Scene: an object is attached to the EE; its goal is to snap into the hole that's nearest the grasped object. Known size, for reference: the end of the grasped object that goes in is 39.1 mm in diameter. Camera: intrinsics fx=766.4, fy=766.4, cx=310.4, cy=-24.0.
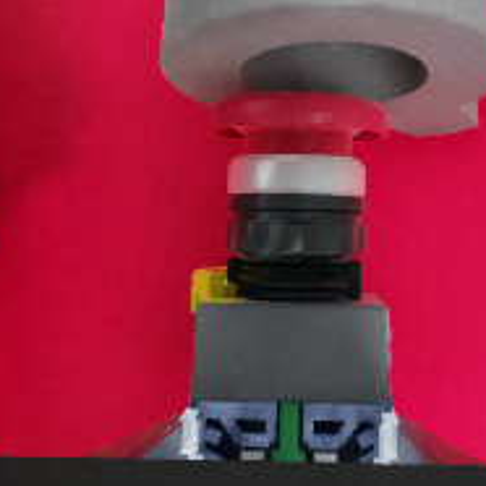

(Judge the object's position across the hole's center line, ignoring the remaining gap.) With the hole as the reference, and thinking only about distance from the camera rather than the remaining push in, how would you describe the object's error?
Further from the camera than the target
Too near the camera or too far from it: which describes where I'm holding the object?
Too far from it.
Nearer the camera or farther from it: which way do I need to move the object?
Nearer the camera.
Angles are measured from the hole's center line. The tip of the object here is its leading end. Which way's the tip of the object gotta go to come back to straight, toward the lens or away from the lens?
Away
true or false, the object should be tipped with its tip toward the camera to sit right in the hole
false
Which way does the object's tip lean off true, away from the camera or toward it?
Toward
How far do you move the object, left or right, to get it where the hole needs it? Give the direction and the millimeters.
7.6 mm right
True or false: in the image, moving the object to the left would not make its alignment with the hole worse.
False
